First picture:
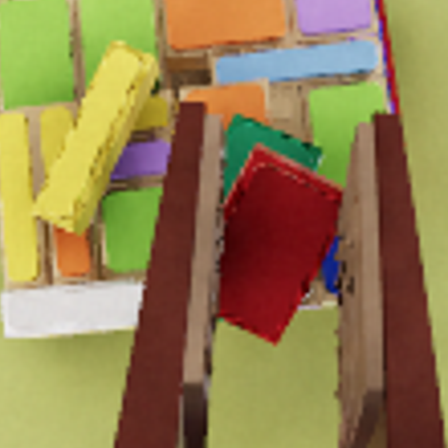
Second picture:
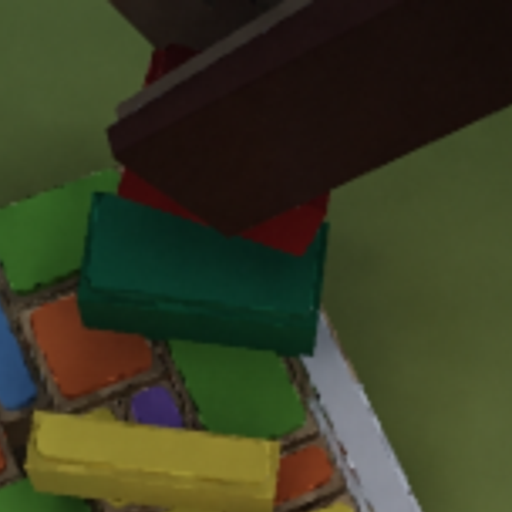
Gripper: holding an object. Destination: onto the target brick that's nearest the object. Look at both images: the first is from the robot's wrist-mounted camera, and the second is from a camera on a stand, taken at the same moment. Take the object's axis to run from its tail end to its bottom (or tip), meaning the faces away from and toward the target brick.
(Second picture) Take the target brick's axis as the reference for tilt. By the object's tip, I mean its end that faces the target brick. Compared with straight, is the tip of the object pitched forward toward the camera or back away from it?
The tip is pitched forward toward the camera.

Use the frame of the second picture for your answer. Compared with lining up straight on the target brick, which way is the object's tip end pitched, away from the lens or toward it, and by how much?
Toward the lens, 5°

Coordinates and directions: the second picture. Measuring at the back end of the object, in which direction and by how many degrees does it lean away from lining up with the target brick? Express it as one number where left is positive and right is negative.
-15°

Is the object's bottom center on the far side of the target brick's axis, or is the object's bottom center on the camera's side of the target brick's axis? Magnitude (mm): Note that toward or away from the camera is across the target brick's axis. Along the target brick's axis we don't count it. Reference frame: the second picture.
5 mm to the far side

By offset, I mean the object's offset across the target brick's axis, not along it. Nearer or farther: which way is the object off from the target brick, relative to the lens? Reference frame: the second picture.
Farther

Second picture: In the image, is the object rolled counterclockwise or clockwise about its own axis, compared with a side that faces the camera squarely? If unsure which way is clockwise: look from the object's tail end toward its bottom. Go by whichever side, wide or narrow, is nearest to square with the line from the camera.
Counterclockwise

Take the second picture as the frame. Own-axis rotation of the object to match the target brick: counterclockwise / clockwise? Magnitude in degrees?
4 degrees counterclockwise

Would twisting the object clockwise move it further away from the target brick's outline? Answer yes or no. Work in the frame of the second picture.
Yes
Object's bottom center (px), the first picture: (266, 236)
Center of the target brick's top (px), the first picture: (239, 218)
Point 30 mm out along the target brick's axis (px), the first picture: (231, 193)
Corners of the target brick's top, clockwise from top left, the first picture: (237, 116), (316, 150), (241, 322), (161, 286)
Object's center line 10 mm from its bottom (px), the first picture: (266, 249)
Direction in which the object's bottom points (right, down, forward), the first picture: [0.03, -0.09, 1.00]
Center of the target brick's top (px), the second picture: (204, 252)
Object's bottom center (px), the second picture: (221, 175)
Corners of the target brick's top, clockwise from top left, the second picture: (97, 190), (322, 219), (311, 315), (83, 286)
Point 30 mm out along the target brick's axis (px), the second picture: (199, 116)
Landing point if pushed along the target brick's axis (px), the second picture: (222, 216)
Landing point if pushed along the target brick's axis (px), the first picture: (267, 242)

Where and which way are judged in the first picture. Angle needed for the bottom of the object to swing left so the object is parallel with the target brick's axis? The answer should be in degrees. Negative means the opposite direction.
-1

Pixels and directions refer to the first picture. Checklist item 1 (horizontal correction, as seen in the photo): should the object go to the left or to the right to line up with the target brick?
Left

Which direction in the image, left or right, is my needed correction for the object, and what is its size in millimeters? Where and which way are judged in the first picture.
Left, 4 mm

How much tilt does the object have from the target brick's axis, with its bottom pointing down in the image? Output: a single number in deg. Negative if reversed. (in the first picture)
-15
